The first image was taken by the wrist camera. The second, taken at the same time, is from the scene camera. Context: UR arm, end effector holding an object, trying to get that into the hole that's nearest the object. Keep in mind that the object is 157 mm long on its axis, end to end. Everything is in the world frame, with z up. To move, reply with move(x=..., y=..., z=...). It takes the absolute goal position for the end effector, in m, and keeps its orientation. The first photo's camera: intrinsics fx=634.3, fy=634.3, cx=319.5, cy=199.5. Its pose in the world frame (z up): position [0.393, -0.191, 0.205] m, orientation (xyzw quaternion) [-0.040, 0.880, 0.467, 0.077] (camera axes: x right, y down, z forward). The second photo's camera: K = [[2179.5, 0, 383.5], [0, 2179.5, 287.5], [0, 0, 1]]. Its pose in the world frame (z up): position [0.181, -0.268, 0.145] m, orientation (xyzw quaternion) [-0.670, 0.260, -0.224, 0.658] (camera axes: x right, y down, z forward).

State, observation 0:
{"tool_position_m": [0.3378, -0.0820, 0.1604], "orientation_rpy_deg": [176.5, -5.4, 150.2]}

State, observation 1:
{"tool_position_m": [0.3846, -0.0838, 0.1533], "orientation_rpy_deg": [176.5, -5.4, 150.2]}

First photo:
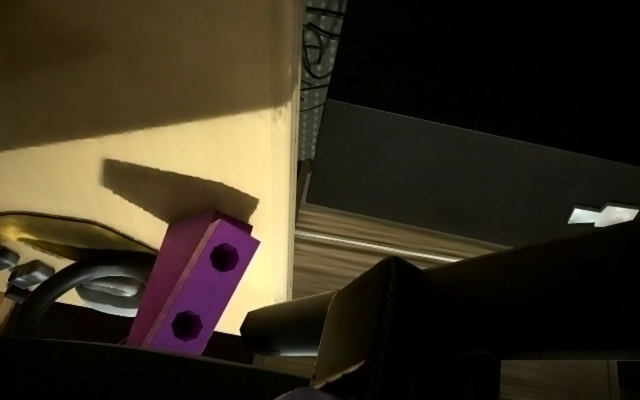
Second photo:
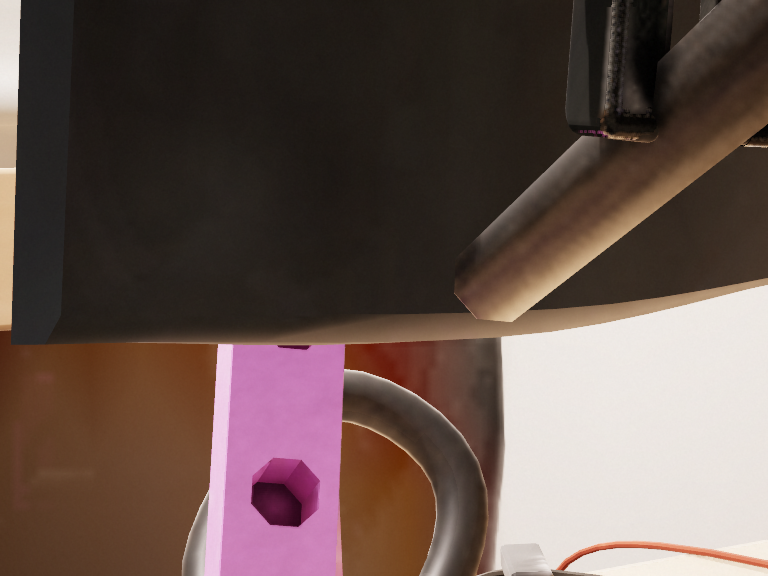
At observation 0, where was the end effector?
[0.3378, -0.0820, 0.1604]
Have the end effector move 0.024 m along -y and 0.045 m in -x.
move(x=0.3396, y=-0.1078, z=0.1533)
